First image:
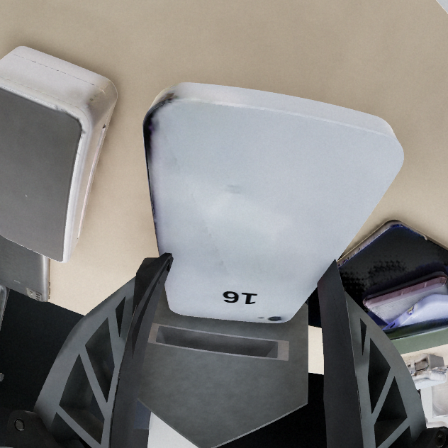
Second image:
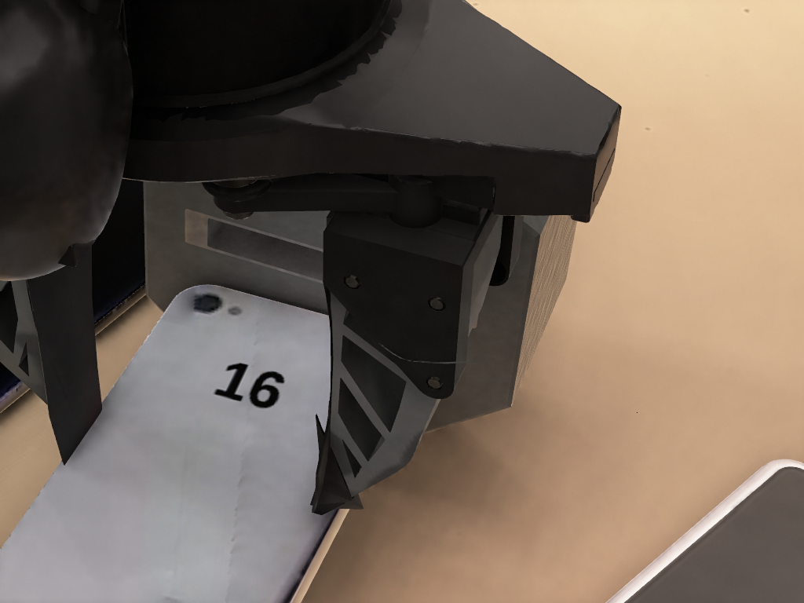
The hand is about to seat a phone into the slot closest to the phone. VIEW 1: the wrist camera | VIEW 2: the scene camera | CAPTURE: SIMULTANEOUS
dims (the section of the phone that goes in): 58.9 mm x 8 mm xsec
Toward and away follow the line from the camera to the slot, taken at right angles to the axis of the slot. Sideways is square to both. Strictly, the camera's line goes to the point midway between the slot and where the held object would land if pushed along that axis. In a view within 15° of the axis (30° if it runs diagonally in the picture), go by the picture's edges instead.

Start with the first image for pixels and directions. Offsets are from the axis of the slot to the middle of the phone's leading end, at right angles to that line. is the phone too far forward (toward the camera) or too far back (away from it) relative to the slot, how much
too far back, 16.1 mm

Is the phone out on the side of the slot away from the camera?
Yes

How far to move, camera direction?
16.1 mm toward the camera.

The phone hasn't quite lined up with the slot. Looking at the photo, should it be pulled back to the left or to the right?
It should be pulled back to the left.

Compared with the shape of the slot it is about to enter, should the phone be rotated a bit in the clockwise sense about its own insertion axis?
Yes
